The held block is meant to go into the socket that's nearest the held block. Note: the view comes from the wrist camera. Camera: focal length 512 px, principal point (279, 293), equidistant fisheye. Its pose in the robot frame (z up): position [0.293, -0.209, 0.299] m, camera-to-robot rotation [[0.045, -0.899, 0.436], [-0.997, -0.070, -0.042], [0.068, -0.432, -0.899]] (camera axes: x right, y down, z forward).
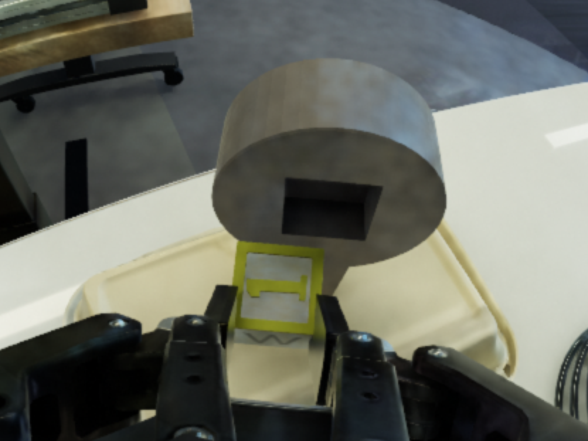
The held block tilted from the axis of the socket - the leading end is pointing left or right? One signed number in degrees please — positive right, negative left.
1
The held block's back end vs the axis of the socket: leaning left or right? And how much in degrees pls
1 deg left
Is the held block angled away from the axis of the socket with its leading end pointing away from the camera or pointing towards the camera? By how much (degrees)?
11 deg towards
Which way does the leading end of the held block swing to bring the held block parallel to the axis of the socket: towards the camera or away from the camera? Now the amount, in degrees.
11 deg away
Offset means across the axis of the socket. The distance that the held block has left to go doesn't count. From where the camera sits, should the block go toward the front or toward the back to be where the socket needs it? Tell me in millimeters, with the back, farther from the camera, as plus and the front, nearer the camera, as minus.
-14.6 mm
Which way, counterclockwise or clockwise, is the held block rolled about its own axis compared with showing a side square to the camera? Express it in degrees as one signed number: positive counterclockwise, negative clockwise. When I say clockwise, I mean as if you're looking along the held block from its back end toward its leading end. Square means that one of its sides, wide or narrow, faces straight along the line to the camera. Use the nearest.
0
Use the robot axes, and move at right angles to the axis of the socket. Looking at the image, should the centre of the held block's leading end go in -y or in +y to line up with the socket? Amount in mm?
15.3 mm -y
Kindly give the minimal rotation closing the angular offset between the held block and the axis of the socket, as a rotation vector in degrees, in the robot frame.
[0, 11, 0]
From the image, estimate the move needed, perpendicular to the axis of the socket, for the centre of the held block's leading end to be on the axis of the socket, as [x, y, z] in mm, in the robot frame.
[-0.3, -15.3, 15.9]
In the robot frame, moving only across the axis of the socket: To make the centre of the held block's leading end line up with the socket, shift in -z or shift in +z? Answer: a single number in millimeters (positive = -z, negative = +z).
-15.9
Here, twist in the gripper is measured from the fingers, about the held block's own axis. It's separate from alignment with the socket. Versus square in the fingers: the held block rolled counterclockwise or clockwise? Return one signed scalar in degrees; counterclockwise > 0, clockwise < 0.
2
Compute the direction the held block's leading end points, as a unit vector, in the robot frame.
[0.98, -0.03, 0.19]
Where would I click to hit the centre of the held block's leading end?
(279, 259)
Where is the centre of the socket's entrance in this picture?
(328, 211)
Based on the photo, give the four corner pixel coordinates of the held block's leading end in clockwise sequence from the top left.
(237, 240), (324, 248), (314, 275), (240, 269)
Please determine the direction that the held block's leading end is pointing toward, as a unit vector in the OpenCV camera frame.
[0.08, -0.96, 0.26]
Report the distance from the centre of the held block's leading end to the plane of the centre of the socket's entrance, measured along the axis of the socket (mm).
11.8
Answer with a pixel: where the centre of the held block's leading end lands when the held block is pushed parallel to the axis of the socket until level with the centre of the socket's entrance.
(281, 231)
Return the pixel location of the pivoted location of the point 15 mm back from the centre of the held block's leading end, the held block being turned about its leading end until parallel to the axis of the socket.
(276, 297)
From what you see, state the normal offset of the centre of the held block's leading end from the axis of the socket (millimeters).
22.1
